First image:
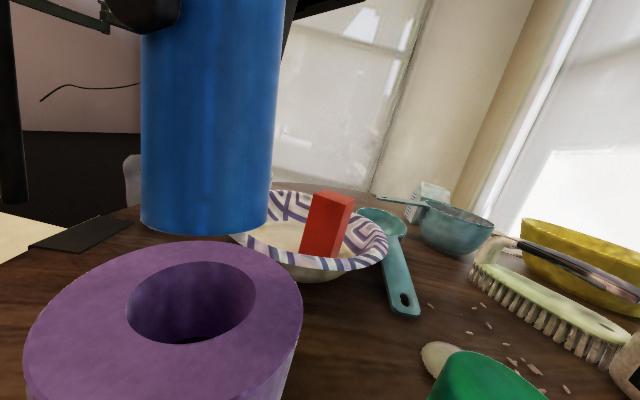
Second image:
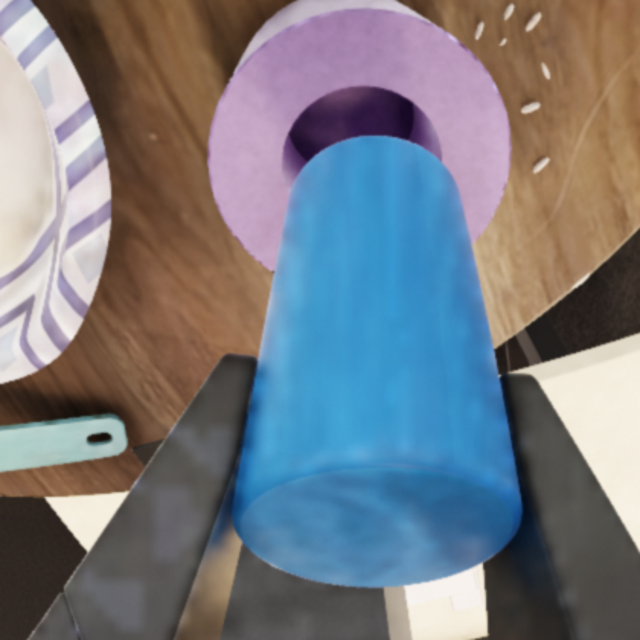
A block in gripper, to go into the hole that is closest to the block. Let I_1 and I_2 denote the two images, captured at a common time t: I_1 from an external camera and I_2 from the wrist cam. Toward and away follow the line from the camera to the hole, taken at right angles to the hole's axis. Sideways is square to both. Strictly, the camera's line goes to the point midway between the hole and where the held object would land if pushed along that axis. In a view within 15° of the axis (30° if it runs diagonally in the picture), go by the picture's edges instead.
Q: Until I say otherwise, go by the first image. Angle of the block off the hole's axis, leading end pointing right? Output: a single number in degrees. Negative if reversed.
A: 5
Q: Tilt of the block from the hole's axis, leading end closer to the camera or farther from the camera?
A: Closer
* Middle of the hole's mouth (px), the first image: (199, 293)
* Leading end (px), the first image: (210, 219)
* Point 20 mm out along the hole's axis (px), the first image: (206, 234)
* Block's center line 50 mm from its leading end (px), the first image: (218, 15)
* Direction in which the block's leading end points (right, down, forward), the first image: [-0.11, 0.98, 0.15]
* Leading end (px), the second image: (374, 210)
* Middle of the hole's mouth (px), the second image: (362, 164)
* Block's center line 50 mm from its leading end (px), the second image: (380, 459)
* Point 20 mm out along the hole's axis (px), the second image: (372, 202)
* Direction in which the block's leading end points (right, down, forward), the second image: [0.03, -0.57, 0.82]
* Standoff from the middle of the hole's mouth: 24.7 mm
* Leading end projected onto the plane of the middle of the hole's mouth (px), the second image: (362, 161)
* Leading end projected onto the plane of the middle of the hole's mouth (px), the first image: (200, 293)
